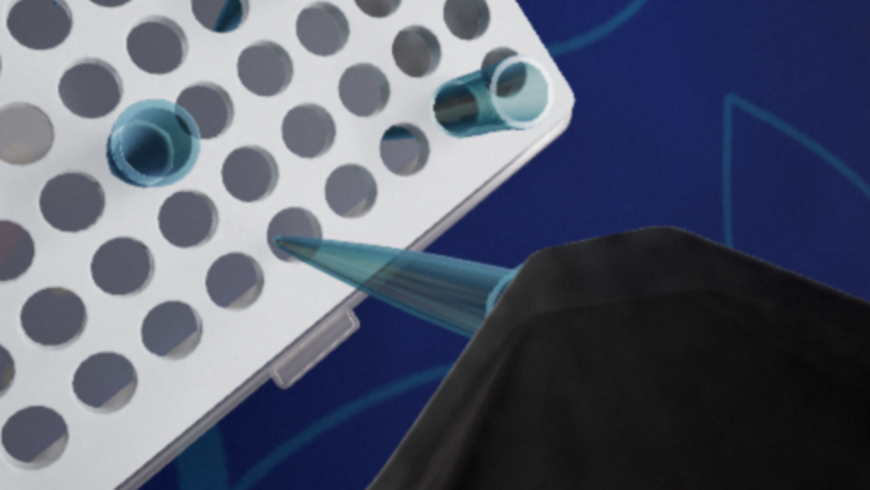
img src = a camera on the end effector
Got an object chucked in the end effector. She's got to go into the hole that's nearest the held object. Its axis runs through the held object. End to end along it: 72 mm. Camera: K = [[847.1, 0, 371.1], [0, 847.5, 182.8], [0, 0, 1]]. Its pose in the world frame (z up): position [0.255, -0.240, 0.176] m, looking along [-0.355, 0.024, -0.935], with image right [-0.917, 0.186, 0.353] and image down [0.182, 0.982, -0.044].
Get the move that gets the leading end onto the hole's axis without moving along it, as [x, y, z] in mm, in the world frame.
[-2.6, -0.2, 0.0]
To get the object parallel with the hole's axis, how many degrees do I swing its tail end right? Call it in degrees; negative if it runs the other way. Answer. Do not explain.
-10
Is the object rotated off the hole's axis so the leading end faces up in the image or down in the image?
Up
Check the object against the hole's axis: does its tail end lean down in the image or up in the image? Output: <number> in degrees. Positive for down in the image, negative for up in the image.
6
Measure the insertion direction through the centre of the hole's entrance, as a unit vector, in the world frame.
[0.00, 0.00, -1.00]
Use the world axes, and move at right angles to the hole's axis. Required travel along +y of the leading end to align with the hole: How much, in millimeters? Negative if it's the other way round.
-0.2
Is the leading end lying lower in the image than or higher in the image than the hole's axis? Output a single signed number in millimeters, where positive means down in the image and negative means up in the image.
0.8
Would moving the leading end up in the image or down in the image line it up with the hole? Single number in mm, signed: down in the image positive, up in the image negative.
-0.8
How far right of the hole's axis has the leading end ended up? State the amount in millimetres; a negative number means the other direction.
-2.5
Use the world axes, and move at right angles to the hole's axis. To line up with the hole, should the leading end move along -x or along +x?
-x
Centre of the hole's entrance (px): (294, 235)
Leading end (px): (277, 240)
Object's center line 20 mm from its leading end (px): (346, 261)
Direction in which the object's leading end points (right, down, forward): [-0.50, -0.06, 0.86]
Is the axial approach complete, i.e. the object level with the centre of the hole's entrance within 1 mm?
Yes
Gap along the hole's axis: 0.2 mm
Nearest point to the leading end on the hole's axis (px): (294, 235)
